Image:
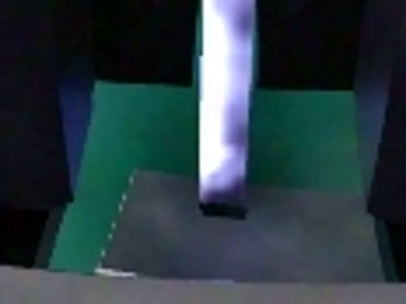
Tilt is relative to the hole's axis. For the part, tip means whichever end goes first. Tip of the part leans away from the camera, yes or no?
No
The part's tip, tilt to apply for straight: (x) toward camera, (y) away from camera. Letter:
y
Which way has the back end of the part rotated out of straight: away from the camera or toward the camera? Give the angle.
Away from the camera, 4.3°
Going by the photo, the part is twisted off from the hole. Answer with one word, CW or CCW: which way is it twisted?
CCW
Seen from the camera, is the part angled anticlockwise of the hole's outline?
Yes
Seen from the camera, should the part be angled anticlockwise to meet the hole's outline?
No
